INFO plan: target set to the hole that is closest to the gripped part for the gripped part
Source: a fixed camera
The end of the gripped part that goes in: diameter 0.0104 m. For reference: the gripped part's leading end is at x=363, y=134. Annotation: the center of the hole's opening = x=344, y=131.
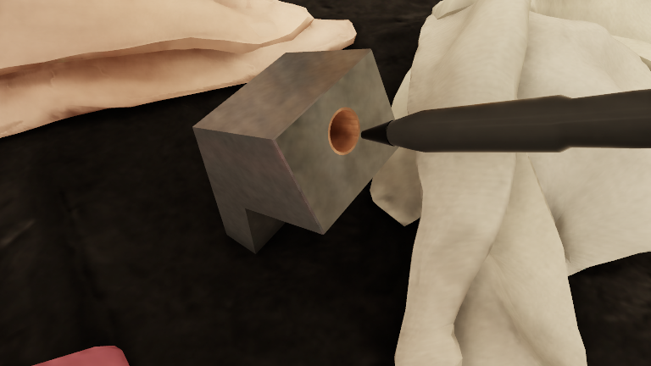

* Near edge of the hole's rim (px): x=330, y=129
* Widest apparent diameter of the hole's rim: 43 px
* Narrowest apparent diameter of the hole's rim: 28 px
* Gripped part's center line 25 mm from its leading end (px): x=447, y=130
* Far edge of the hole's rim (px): x=358, y=132
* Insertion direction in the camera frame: [-0.71, -0.16, 0.68]
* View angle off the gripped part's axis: 50°
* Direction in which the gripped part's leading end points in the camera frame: [-0.71, -0.03, 0.70]
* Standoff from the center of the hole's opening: 8.4 mm
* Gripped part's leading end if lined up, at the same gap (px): x=367, y=134
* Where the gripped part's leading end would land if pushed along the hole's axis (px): x=340, y=132
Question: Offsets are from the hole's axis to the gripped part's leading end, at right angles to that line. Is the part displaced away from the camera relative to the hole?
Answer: No
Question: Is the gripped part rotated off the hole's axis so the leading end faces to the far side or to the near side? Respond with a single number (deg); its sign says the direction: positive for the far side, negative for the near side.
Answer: 1
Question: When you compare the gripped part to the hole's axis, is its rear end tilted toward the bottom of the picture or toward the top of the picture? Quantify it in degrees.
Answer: 8° up
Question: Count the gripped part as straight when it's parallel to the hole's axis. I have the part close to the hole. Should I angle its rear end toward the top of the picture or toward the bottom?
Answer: Bottom
